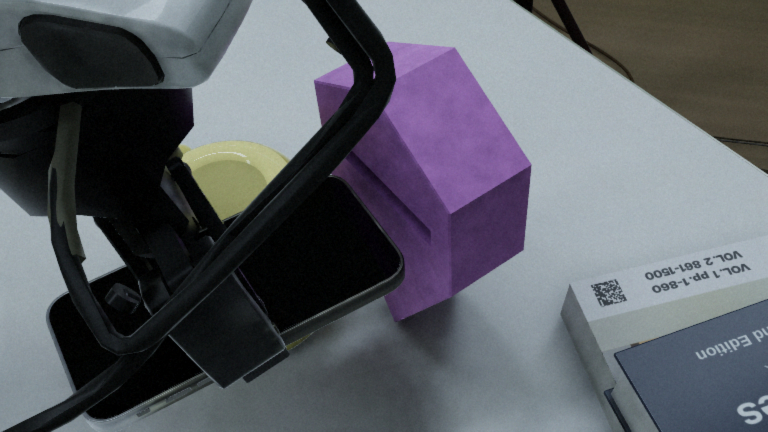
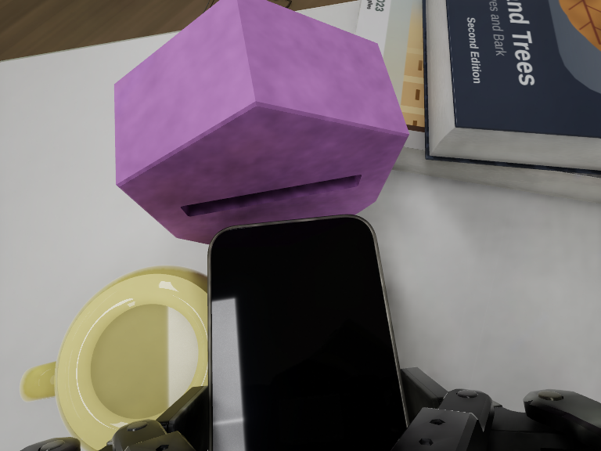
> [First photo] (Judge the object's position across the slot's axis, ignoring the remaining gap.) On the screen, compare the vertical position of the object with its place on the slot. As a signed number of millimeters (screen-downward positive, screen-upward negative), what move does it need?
-11.8 mm

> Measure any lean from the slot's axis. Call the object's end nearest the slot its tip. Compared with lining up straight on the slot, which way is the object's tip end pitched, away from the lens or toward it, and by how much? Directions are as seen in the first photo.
Toward the lens, 3.0°

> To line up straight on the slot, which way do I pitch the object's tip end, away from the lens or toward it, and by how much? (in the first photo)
Away from the lens, 3.0°

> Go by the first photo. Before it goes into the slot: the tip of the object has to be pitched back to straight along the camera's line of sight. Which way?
Away from the lens

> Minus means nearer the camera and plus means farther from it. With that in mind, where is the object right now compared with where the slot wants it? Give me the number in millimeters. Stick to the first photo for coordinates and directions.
+7.4 mm

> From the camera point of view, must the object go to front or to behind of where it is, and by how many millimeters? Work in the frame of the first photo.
To front, 7.4 mm

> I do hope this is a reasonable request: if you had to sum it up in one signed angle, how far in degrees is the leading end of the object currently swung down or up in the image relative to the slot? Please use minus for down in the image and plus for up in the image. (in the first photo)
-4.7°

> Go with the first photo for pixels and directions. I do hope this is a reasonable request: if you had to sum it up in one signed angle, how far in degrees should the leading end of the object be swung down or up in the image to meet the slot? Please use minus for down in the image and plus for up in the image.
+4.7°
